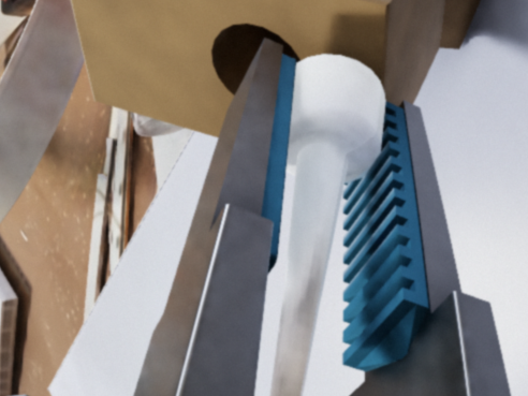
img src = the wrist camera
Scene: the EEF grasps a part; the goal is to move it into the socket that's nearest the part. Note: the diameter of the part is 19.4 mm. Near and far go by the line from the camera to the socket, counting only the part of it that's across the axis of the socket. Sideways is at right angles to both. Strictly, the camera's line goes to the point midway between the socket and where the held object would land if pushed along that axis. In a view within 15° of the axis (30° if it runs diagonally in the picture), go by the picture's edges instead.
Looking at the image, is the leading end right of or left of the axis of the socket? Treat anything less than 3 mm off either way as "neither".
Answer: Right
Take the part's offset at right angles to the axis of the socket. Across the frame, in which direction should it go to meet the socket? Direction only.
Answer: left
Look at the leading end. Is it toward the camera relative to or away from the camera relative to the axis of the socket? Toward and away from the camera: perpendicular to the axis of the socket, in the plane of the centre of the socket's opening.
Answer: Toward
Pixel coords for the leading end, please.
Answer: (332,95)
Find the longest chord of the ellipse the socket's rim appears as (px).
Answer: 104 px
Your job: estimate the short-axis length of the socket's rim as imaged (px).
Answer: 74 px
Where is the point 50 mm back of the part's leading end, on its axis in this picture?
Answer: (294,344)
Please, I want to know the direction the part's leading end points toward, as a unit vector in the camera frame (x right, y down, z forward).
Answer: [0.15, -0.70, 0.70]
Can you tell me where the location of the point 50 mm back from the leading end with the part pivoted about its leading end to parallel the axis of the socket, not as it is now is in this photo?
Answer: (195,309)
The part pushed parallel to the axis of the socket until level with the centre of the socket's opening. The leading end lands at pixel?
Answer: (346,73)
